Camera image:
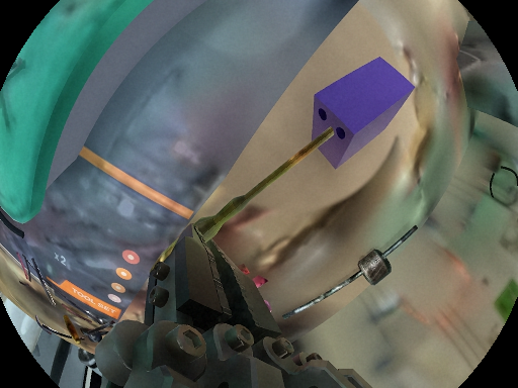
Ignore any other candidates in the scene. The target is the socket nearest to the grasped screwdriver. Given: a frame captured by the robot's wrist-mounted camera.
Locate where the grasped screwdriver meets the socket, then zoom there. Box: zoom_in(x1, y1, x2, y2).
zoom_in(260, 90, 370, 200)
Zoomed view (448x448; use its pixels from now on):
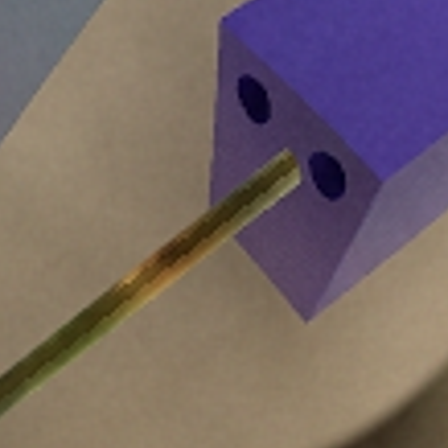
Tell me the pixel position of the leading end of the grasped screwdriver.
[293, 165]
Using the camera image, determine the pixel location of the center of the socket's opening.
[327, 175]
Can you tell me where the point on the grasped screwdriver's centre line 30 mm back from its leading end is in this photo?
[67, 340]
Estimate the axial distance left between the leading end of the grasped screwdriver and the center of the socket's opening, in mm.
3 mm
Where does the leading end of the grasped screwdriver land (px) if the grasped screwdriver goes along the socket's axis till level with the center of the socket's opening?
[315, 149]
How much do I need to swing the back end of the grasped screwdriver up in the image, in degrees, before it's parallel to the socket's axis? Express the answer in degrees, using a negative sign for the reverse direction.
1
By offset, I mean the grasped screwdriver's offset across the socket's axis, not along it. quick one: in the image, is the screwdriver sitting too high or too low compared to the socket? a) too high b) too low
a
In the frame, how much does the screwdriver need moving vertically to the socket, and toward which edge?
3 mm, toward the bottom edge
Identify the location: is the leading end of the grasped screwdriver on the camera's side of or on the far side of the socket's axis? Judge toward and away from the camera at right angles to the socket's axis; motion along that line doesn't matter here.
Camera's side
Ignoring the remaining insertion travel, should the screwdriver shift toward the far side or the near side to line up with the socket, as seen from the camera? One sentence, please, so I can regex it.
It should shift toward the far side.
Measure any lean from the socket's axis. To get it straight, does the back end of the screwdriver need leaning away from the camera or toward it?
Toward the camera
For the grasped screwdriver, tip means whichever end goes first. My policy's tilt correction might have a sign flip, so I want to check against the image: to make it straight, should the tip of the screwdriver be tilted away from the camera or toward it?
The tip should be tilted away from the camera.
